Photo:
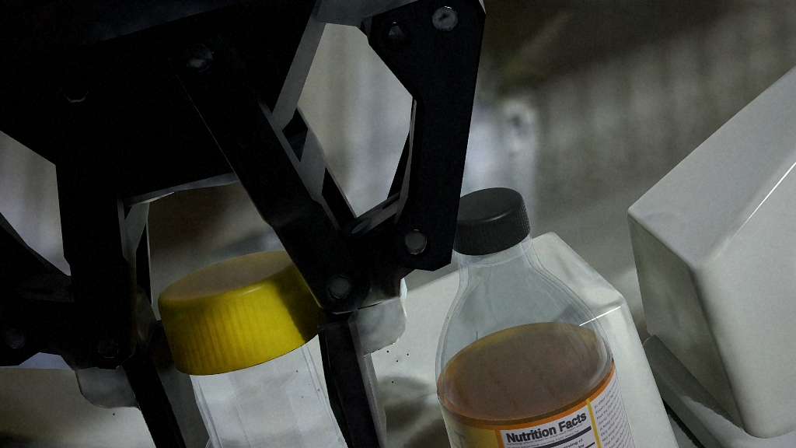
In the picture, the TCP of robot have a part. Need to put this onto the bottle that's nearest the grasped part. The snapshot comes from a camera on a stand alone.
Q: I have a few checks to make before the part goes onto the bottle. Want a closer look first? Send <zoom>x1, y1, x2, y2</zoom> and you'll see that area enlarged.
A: <zoom>120, 188, 380, 448</zoom>
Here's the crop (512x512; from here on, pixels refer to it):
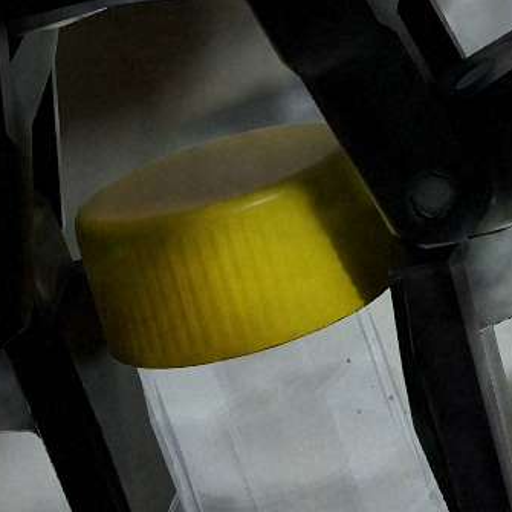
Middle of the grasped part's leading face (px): [256, 306]
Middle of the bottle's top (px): [258, 355]
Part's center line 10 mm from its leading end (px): [232, 225]
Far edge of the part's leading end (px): [242, 269]
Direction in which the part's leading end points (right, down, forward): [0.25, 0.94, 0.22]
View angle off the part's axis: 74°
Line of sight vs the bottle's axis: 63°
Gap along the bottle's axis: 4 mm
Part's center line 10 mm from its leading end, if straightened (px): [230, 231]
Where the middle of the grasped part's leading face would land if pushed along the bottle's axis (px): [267, 338]
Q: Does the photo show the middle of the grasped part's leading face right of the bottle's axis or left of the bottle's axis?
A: Right
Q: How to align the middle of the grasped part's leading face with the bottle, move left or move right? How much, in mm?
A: Left, 2 mm
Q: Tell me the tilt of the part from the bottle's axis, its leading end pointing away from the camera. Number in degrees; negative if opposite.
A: -10
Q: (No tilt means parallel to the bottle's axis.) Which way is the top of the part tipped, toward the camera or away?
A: away
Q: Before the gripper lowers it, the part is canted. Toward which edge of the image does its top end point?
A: Right
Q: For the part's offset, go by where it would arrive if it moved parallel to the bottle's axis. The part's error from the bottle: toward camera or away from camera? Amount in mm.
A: Away from camera, 3 mm.
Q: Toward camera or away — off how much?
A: 3 mm away from the camera.
